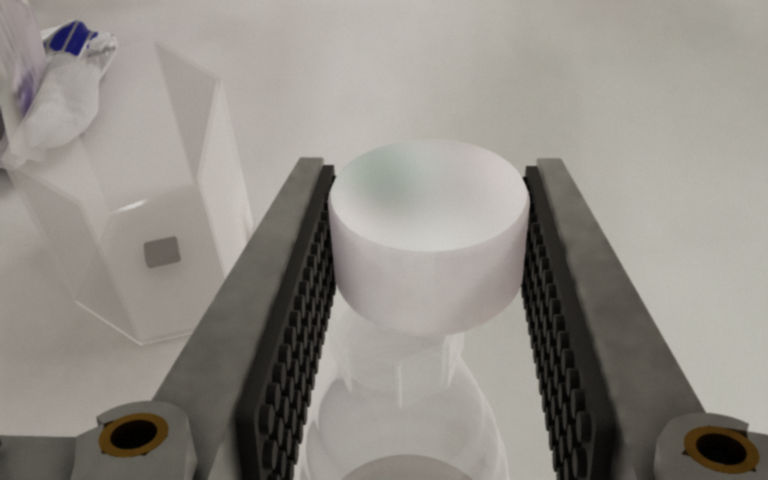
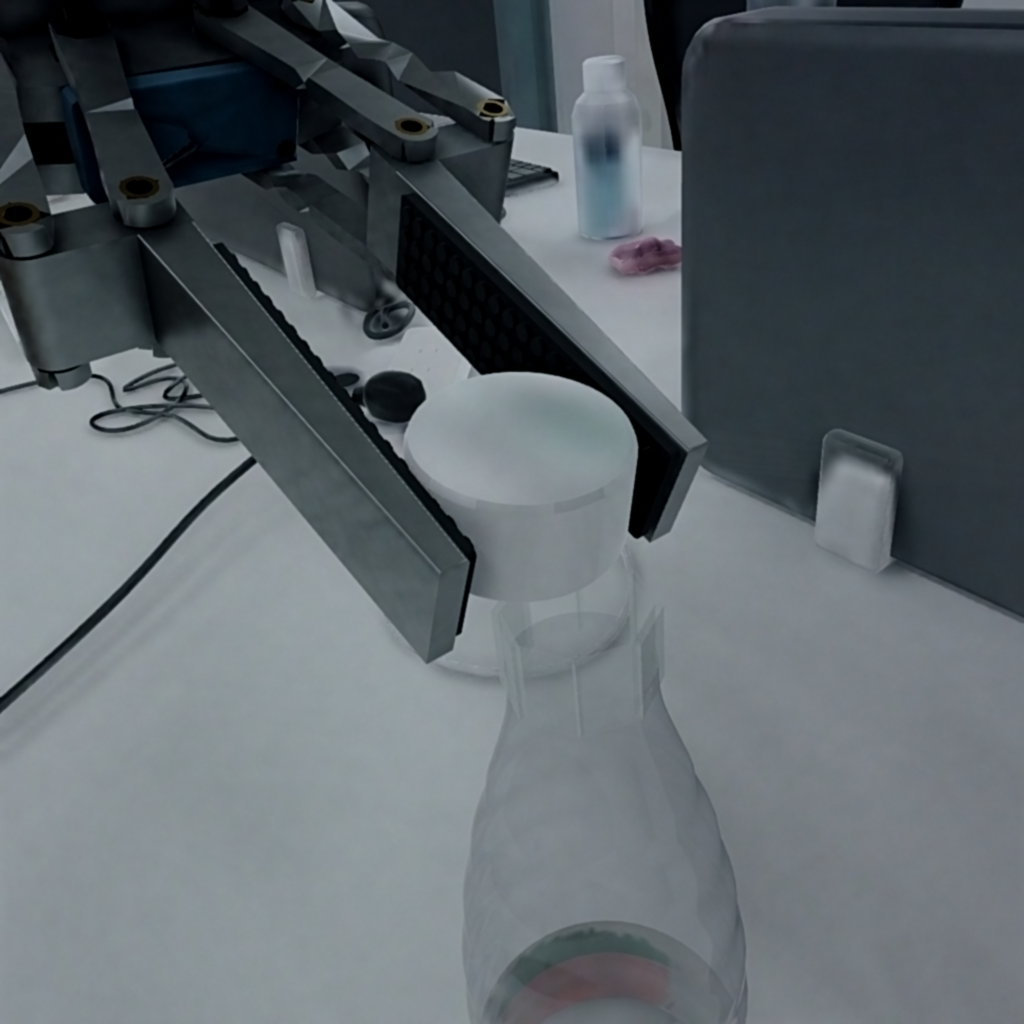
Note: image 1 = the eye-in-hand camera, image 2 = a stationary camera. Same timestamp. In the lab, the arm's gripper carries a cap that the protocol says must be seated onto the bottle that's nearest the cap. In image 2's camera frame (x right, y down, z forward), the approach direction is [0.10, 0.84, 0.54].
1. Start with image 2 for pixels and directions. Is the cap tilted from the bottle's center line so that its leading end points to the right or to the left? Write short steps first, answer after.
Leading end at (517, 530)
10 mm back along its center line: (519, 479)
If it were straight, that would be at (511, 474)
The difference has a component of 7.8 px to the right
At about 6.77 px/mm, that's 7.8 / 6.77 = 1.2 mm
Its rear end leans asin(1.2 / 10) = 7° that way, so its leading end points to the left
Answer: left
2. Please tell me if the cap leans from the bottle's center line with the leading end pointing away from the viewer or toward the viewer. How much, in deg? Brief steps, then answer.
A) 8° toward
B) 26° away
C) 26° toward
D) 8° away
If it were straight, the cap would be seen about 56° from end-on
It's seen about 48° from end-on
Its rear end leans 56 - 48 = 8° toward the viewer, so its leading end points away from the viewer
Answer: D
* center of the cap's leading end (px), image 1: (428, 275)
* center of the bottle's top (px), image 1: (394, 307)
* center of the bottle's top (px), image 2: (576, 607)
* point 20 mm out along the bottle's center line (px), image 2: (567, 503)
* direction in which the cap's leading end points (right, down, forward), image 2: [-0.02, 0.76, 0.65]
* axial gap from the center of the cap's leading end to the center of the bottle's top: 15.9 mm
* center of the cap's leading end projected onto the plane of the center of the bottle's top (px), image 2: (527, 611)
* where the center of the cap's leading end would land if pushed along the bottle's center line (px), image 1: (427, 327)
